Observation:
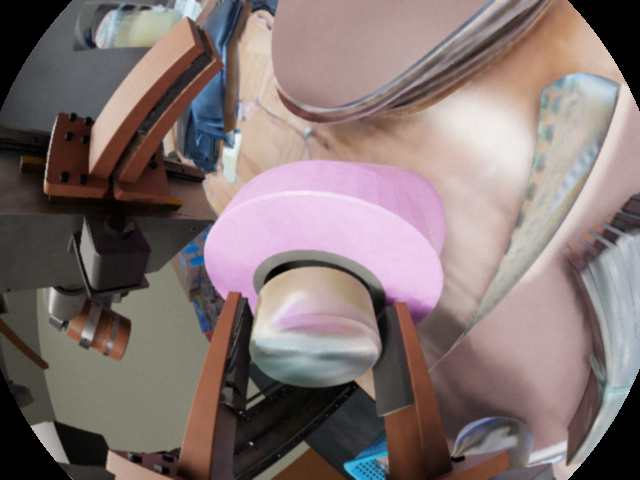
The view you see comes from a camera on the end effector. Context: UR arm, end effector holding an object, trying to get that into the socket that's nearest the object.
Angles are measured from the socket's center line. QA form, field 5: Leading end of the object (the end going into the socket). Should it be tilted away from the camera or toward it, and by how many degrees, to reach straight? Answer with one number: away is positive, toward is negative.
-12°
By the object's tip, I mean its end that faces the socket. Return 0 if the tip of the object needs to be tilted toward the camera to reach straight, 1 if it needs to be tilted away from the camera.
0
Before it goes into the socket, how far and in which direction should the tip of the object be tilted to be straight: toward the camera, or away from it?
12° toward the camera
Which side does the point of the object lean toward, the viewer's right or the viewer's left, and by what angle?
The viewer's left, 9°
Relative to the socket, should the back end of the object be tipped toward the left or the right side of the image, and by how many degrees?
Toward the left side, 9 degrees
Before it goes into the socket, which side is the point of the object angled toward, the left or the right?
It's angled toward the left.
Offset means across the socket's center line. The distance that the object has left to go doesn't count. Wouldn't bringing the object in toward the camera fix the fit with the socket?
No
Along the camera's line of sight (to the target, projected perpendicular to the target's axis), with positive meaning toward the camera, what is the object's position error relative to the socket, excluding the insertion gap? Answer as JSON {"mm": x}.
{"mm": 3.5}
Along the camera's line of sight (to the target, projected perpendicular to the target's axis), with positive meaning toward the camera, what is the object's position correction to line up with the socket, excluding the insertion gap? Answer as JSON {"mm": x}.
{"mm": -3.5}
